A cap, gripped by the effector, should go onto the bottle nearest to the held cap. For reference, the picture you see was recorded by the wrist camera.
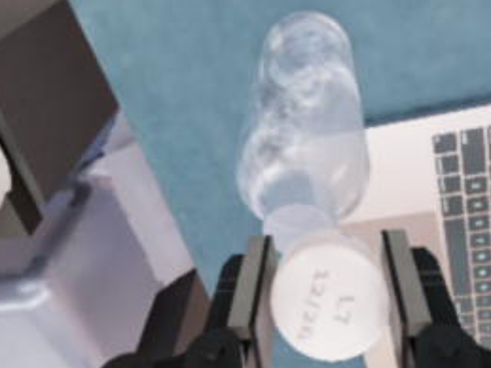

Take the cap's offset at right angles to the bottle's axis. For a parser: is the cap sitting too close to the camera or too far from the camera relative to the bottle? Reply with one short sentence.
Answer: It is too close to the camera.
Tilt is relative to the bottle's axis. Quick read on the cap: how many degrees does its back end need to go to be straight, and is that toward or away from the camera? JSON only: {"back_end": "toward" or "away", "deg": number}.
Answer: {"back_end": "away", "deg": 30.5}
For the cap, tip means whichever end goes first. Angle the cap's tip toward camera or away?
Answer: toward
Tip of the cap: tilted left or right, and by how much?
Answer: Right by 2.7°
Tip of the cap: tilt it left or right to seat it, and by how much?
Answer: Left by 2.7°
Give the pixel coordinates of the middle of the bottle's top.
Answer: (298, 231)
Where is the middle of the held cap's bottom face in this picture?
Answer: (329, 282)
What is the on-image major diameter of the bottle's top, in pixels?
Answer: 73
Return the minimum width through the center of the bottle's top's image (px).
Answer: 53
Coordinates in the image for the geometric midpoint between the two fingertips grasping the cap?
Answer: (328, 271)
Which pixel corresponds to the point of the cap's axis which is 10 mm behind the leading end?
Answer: (329, 294)
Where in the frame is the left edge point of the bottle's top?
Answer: (262, 230)
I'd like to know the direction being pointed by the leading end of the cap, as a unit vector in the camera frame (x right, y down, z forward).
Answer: [0.12, -0.03, 0.99]
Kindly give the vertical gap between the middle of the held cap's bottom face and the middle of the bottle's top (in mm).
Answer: 26.8
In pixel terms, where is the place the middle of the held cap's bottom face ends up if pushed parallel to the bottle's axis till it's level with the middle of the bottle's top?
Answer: (328, 220)
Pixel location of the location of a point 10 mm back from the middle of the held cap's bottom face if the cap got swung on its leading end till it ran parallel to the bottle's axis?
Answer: (330, 310)
